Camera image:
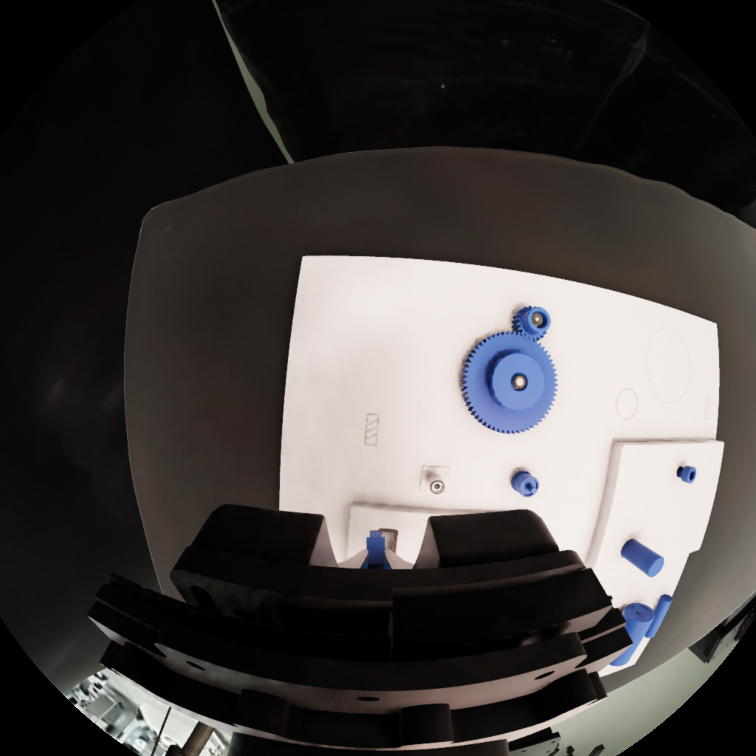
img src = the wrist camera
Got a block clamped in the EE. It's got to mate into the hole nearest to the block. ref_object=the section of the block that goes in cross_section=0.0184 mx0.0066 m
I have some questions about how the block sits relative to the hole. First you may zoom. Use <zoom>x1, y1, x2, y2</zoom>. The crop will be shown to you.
<zoom>330, 450, 460, 580</zoom>
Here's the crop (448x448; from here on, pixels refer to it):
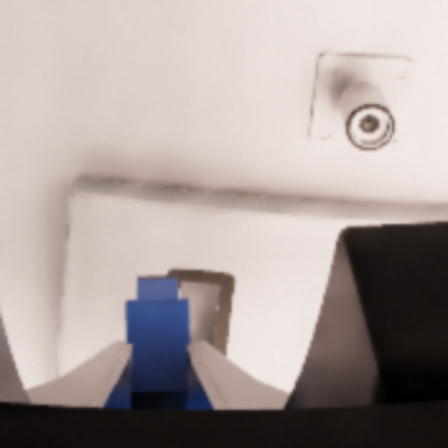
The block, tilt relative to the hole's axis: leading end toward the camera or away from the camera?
toward
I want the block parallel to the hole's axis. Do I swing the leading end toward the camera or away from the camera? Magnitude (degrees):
away, 4 degrees
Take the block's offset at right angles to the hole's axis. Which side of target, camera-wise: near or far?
Near.
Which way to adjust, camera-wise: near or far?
Far.
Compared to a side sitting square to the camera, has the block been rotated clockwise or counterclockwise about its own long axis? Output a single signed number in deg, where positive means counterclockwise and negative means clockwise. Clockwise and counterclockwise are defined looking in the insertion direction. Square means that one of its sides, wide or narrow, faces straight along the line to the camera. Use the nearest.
2
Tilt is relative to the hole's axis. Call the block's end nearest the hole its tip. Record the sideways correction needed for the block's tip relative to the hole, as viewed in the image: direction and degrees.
Right, 6°
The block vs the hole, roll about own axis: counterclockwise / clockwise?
counterclockwise
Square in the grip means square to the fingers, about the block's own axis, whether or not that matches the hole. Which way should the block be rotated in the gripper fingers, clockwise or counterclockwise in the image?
Clockwise
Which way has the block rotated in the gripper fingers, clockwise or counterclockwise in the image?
Counterclockwise
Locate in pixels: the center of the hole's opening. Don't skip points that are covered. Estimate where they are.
(195, 327)
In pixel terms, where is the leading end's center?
(159, 322)
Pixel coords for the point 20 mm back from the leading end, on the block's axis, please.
(159, 392)
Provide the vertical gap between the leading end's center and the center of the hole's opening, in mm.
21.0 mm
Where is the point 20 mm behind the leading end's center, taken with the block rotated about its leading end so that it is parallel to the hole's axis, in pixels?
(146, 383)
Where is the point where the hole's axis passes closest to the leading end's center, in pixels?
(187, 384)
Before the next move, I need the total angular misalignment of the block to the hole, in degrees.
7 degrees
